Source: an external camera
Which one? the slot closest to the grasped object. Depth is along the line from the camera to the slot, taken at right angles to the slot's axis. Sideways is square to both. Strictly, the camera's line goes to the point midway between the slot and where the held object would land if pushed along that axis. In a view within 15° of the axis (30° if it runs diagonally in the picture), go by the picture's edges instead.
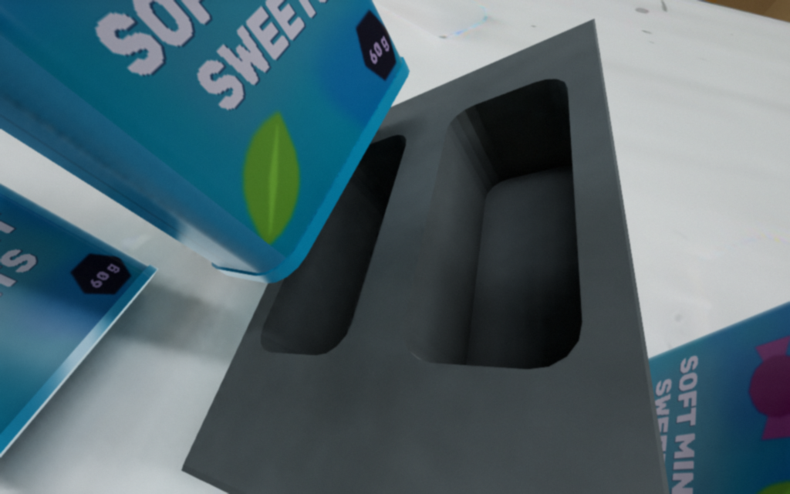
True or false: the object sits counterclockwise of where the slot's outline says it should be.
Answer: False.
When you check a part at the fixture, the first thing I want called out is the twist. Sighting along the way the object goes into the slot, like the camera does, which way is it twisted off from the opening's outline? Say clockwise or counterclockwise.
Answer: clockwise
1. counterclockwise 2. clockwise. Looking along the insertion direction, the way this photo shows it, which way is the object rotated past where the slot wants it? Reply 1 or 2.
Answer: 2
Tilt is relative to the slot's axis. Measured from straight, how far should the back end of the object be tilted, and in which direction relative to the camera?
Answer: 2.7°, away from the camera
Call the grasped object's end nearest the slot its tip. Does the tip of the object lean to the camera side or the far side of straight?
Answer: It leans to the far side, by 2.7°.
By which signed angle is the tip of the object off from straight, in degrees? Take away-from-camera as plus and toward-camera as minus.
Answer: +2.7°
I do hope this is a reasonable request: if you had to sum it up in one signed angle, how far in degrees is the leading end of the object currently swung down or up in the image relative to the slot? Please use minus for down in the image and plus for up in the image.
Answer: -2.4°
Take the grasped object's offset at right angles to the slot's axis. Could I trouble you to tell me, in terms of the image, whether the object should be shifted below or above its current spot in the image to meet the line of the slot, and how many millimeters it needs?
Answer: Below, 11.7 mm
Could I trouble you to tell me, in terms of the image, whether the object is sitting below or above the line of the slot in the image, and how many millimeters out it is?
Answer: Above, 11.7 mm
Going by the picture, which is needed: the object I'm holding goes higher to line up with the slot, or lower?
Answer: lower
